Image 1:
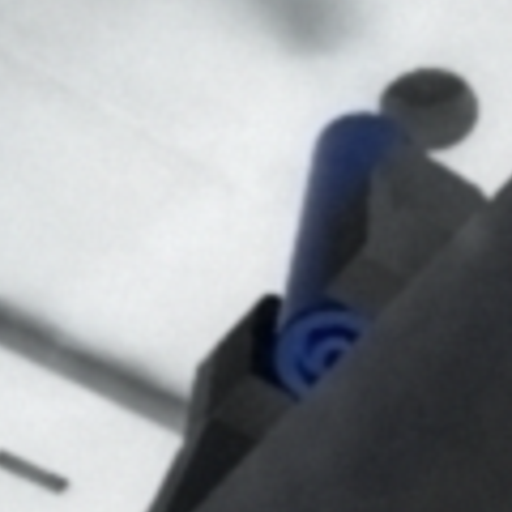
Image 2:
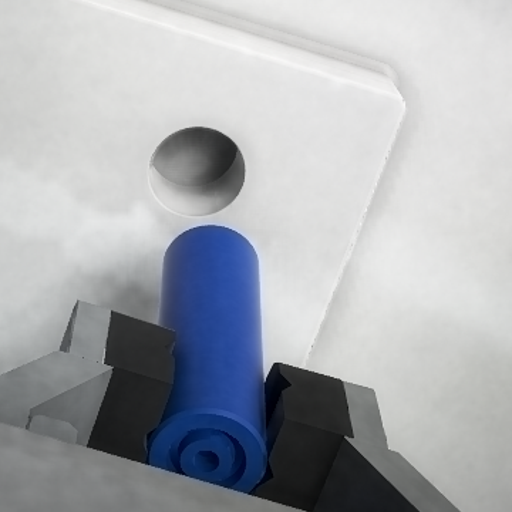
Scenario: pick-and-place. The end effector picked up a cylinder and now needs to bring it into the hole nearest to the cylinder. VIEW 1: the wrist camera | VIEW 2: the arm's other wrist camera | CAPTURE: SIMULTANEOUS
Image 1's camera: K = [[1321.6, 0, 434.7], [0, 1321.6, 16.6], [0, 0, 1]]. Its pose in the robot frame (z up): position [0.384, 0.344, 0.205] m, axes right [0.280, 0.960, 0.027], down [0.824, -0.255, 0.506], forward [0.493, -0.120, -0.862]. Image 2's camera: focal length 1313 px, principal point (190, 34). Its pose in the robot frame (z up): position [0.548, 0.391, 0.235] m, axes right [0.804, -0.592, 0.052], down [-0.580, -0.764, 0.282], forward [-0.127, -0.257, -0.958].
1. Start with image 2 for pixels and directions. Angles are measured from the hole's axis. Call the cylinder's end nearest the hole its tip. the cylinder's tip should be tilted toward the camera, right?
no

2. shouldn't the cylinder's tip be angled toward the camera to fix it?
no

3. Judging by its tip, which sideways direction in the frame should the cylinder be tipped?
Left

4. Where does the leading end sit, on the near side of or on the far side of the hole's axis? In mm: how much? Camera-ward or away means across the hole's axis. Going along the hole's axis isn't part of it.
Far side, 10.6 mm

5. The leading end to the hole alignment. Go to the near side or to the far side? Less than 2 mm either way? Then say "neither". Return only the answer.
Near side

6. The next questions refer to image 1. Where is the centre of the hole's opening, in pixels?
(428, 111)

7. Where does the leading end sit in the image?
(364, 155)

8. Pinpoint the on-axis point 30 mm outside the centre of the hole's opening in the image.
(432, 226)

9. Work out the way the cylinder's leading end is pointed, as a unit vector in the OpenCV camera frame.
[0.02, -0.42, 0.91]

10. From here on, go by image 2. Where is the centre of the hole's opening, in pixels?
(196, 172)

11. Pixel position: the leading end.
(210, 266)

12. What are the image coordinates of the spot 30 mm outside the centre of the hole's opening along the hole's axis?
(207, 247)

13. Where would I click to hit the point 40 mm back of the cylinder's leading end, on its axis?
(207, 417)

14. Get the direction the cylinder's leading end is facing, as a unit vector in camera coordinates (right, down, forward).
[0.03, -0.36, 0.93]

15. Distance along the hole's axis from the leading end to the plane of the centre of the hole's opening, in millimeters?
15.2 mm

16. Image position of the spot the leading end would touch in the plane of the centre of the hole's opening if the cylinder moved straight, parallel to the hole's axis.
(205, 227)

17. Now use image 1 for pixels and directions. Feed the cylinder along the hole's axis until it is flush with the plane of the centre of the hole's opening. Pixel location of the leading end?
(366, 101)
